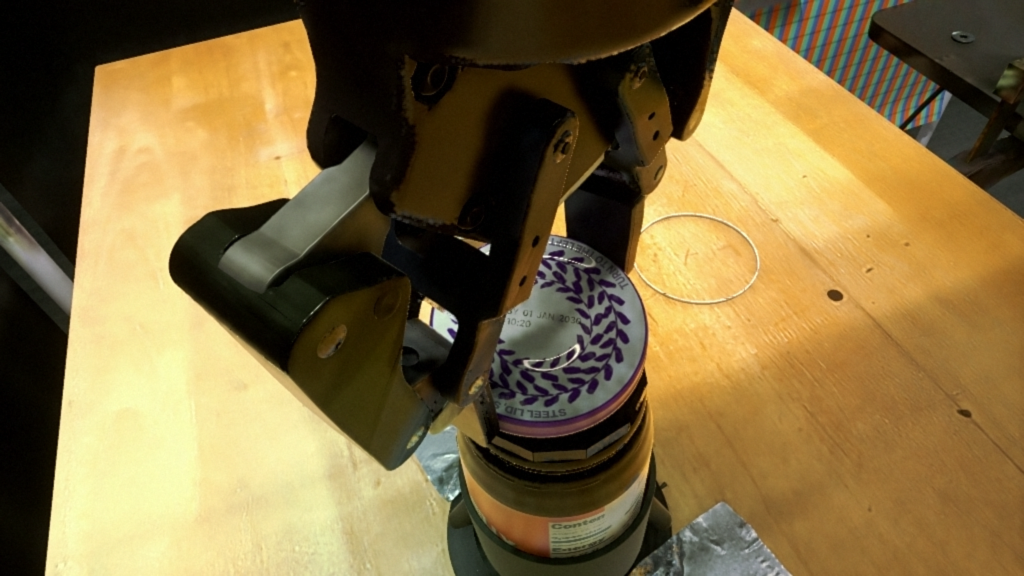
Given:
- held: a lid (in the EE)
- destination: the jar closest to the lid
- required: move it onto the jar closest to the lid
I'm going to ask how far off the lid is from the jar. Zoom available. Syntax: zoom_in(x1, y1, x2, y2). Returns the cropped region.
zoom_in(340, 146, 770, 576)
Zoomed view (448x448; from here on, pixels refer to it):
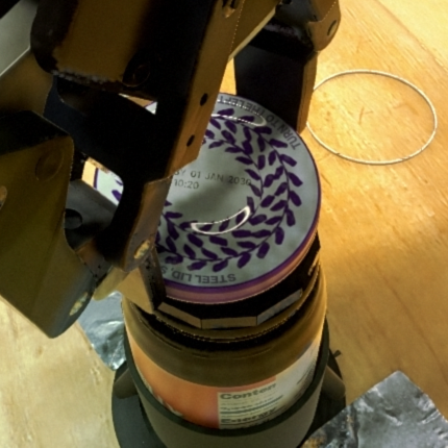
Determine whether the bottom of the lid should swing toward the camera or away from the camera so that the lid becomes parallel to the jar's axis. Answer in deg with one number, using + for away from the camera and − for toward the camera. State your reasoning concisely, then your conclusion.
If it were straight, the lid would be seen about 37° from end-on
It's seen about 28° from end-on
Its tail end leans 37 - 28 = 9° toward the camera, so its bottom points away from the camera
Answer: -9
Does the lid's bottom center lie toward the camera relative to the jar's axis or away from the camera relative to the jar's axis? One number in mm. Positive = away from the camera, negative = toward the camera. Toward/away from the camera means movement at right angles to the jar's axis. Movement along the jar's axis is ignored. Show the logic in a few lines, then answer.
Bottom at (206, 194), jar at (221, 230)
Gap along the axis ≈ 15.4 mm
Pushed straight on, it lands at (207, 224)
Its miss has a component of 6.8 px away from the camera
Scale that way ≈ 2.69 px/mm
Offset = 6.8 / 2.69 = 2.5 mm
Answer: +2.5
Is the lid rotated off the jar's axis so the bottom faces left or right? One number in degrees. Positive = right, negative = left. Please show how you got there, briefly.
Bottom at (206, 194)
10 mm back along its center line: (207, 177)
If it were straight, that would be at (205, 172)
The difference has a component of 2.5 px right
At about 3.56 px/mm, that's 2.5 / 3.56 = 0.7 mm
Its tail end leans asin(0.7 / 10) = 4° that way, so its bottom points left
Answer: -4
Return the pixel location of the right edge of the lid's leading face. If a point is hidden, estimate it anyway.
(319, 193)
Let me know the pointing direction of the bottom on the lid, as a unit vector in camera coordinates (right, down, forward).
[-0.01, 0.53, 0.85]
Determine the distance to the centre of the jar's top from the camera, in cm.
21.0 cm
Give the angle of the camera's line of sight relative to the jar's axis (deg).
34 degrees
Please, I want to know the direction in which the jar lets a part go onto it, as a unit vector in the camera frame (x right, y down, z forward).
[0.06, 0.66, 0.75]
